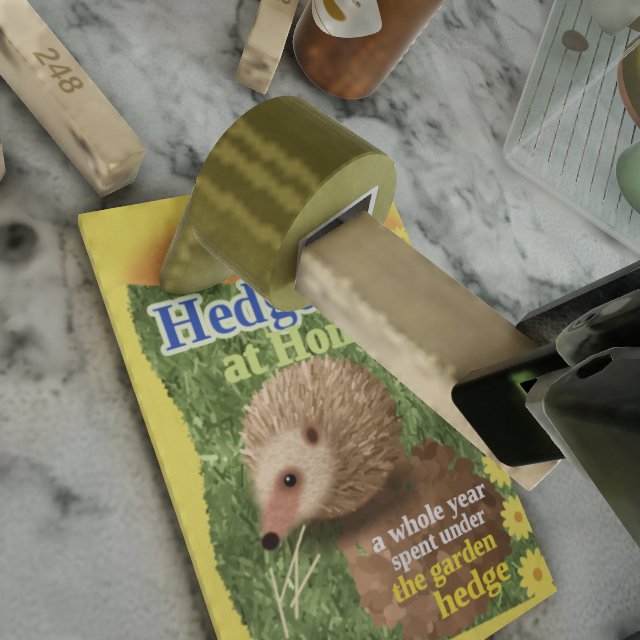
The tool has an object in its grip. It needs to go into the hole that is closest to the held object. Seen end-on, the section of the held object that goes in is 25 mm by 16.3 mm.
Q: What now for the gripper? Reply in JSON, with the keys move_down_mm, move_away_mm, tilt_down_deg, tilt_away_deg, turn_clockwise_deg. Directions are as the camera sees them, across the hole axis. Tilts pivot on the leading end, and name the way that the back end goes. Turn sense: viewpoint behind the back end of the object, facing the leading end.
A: {"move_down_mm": -3.7, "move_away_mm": 4.7, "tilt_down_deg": 0, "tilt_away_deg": 0, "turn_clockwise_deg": -6}
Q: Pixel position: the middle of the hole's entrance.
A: (336, 237)
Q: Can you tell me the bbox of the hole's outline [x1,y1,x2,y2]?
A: [300, 192, 372, 282]
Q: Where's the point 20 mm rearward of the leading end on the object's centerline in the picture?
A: (384, 292)
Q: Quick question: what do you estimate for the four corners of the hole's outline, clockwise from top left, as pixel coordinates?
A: (305, 238), (372, 192), (362, 237), (300, 282)
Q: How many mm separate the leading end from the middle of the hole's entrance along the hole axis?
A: 2.4 mm
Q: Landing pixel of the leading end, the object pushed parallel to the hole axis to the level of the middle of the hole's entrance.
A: (322, 244)
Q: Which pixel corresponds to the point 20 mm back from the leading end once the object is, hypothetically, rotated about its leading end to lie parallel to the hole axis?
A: (385, 292)
